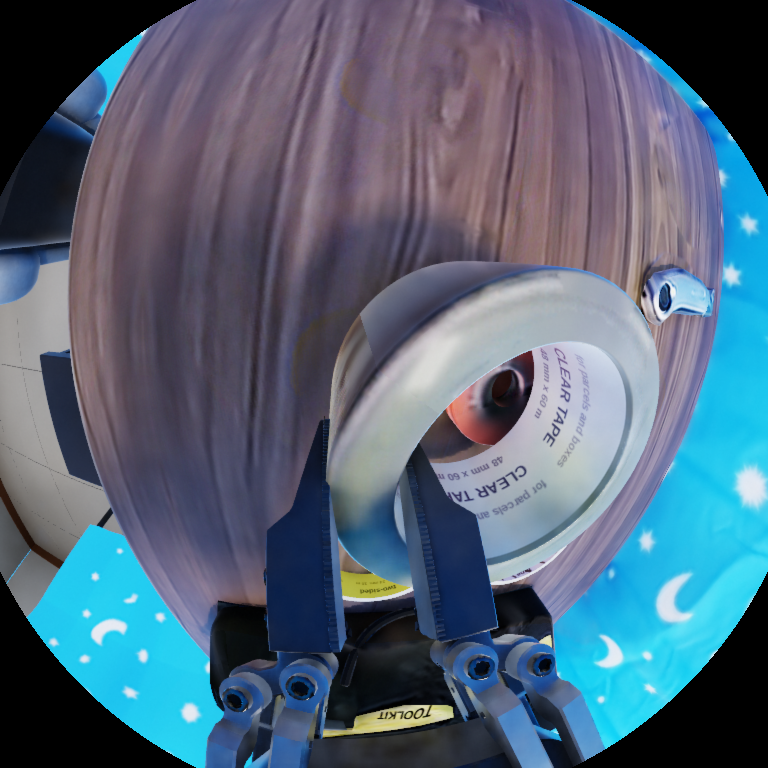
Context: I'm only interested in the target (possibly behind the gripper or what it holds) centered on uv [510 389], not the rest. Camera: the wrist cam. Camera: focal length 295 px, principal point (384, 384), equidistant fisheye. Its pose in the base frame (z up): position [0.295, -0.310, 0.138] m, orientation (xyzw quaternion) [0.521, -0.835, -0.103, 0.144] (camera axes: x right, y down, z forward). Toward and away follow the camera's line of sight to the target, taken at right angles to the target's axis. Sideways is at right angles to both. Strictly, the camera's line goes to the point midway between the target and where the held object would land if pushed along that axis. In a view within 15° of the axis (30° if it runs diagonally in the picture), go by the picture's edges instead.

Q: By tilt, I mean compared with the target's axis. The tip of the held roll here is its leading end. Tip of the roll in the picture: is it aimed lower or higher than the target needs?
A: higher
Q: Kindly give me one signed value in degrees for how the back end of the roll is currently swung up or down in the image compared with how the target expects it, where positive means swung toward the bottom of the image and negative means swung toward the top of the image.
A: +3°
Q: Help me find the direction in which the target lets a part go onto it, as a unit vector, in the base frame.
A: [0.00, 0.00, -1.00]
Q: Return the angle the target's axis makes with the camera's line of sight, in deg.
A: 38
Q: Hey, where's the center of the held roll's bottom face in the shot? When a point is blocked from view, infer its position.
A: (460, 391)
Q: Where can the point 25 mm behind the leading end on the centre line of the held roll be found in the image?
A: (483, 418)
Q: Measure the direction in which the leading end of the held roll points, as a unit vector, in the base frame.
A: [0.06, -0.03, -1.00]
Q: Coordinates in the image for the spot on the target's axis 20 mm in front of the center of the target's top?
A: (530, 404)
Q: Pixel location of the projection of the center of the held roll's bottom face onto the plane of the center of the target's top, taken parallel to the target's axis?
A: (453, 385)
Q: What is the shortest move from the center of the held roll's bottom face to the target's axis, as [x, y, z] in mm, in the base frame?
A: [-17.6, -28.1, 0.0]
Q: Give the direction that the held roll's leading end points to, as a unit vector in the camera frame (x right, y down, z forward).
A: [-0.13, -0.39, 0.91]
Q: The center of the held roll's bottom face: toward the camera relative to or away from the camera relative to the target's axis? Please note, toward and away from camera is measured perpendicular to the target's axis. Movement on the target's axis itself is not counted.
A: toward
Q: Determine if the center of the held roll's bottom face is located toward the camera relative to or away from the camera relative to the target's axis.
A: toward
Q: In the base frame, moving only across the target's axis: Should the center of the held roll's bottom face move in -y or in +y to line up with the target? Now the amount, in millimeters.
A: 28 mm -y
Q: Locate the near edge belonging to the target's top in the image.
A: (465, 353)
